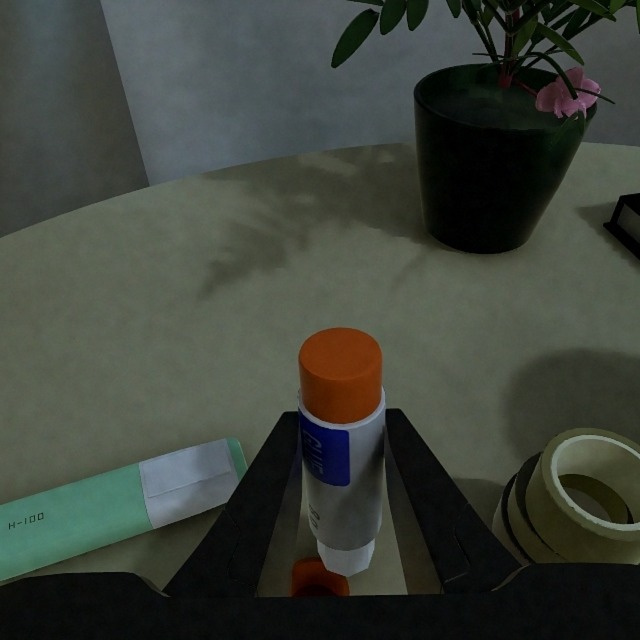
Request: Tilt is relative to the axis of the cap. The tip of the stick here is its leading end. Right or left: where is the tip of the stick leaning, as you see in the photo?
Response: right
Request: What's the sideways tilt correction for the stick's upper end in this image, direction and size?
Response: Right, 1.9°
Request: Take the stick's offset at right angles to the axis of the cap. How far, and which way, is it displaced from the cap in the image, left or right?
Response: 9.8 mm right
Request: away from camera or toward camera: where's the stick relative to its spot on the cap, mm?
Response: away from camera, 10.2 mm
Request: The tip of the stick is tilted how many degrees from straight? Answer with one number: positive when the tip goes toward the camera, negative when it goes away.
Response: +5.7°
